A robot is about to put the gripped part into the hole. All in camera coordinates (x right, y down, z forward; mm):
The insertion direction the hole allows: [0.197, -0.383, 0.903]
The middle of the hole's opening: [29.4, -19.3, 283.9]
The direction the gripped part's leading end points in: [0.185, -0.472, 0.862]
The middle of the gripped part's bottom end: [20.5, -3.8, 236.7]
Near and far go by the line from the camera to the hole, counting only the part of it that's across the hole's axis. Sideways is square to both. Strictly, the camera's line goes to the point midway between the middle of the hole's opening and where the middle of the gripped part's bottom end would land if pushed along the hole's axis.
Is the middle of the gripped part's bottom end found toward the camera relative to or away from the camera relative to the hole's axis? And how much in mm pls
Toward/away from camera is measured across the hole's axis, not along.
toward, 4 mm
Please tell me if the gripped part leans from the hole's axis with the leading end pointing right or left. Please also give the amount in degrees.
left, 2.0°
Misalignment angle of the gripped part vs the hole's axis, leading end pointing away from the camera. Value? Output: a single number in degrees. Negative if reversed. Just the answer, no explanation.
-5.3
